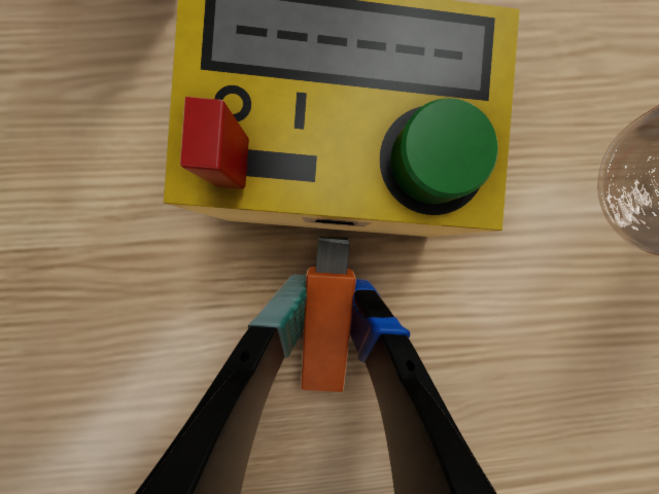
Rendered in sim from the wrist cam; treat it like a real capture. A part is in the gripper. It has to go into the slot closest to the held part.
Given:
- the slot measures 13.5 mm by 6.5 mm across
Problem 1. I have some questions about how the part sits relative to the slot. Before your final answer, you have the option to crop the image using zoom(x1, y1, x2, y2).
zoom(250, 150, 460, 360)
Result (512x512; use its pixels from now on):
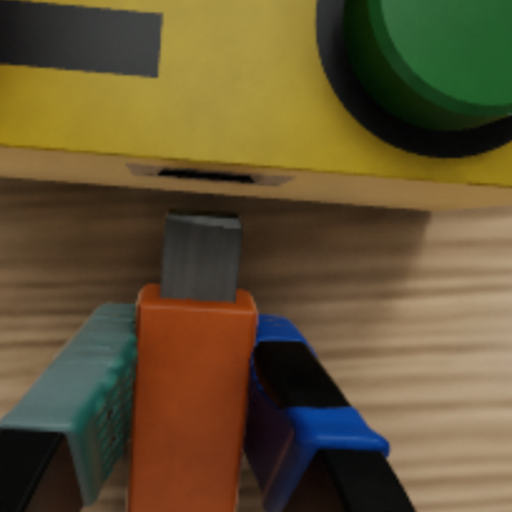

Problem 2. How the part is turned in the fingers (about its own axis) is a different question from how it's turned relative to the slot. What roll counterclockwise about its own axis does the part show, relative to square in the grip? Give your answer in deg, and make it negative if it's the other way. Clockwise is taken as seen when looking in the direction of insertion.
0

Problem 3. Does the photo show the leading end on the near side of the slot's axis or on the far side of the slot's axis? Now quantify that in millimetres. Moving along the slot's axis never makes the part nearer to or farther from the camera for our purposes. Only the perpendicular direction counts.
Can't tell exactly from this view: somewhere between 2 mm to the far side and 16 mm to the far side. I'd look again from closer, or from another side.

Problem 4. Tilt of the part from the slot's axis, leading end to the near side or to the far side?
Near side

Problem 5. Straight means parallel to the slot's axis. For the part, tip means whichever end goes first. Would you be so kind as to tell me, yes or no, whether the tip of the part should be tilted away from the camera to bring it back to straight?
Yes
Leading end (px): [203, 212]
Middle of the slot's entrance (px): [208, 176]
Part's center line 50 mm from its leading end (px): [183, 475]
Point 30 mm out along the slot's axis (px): [193, 372]
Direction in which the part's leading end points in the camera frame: [0.07, -0.96, -0.25]
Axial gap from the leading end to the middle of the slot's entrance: 5 mm
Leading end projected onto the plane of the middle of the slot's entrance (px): [206, 179]
